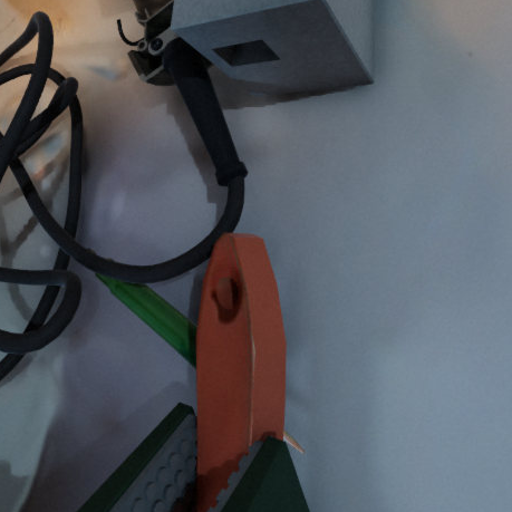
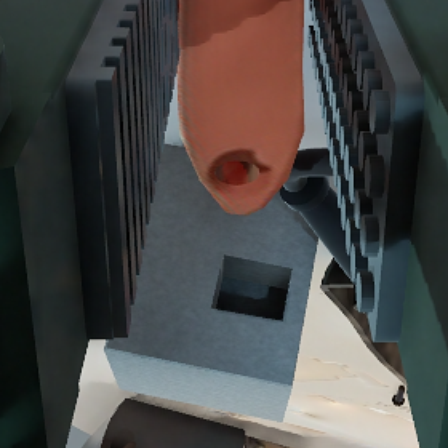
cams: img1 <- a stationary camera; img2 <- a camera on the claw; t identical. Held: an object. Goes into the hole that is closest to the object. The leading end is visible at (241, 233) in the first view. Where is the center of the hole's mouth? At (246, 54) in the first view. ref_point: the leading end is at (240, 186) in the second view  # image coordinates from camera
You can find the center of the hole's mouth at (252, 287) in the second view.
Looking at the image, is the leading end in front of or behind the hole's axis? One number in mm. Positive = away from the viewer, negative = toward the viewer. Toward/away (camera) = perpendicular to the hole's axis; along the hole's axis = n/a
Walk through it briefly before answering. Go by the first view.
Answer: The first view: leading end at (241, 233), hole at (246, 54)
The second view: leading end at (240, 186), hole at (252, 287)
Let g be the gap along the axis, d the offset away from the first view's camera, and s the offset to the right in the first view
s ≈ 3.2 mm
In the first view it looks 48.7 mm out along the axis: 0.9 g + 0.44 d - 0.01 s = 48.7
In the second view it looks 18.7 mm out along the axis: 0.34 g + 0.78 d + 0.53 s = 18.7
Solving: g = 55.3 mm, d = -2.3 mm
Answer: -2.3

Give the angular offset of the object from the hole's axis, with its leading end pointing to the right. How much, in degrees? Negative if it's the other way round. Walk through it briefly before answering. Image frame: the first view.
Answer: Leading end at (241, 233)
50 mm back along its center line: (233, 435)
If it were straight, that would be at (225, 440)
The difference has a component of 8.2 px to the right
At about 4.04 px/mm, that's 8.2 / 4.04 = 2.0 mm
Its back end leans asin(2.0 / 50) = 2° that way, so its leading end points to the left
Answer: -2

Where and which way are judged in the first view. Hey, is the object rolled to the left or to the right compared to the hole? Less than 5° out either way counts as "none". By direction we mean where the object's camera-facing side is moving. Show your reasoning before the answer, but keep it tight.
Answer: Across its leading end, its midline runs from (234, 232) to (249, 233)
Matched to the hole, that would run from (232, 232) to (250, 234)
So it's rolled about 12° to the left
Answer: left

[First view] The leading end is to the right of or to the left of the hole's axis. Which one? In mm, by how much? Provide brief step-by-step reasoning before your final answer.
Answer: Leading end at (241, 233), hole at (246, 54)
Gap along the axis ≈ 55.2 mm
Pushed straight in, it lands at (256, 51)
Its miss has a component of 10.2 px to the right
Scale that way ≈ 3.22 px/mm
Offset = 10.2 / 3.22 = 3.2 mm
Answer: 3.2 mm right

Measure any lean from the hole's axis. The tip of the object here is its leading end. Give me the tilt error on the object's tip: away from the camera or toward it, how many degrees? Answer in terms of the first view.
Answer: Toward the camera, 4°

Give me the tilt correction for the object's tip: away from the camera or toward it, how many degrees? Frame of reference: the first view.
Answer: Away from the camera, 4°
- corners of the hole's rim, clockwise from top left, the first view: (210, 48), (262, 39), (280, 59), (231, 66)
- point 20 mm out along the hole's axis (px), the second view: (255, 257)
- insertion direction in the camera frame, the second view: [-0.05, 0.48, 0.87]
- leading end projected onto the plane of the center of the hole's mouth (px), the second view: (236, 286)

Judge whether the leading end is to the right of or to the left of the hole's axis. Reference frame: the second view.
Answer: left

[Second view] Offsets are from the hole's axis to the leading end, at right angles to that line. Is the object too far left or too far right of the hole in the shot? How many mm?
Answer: Left, 3.9 mm
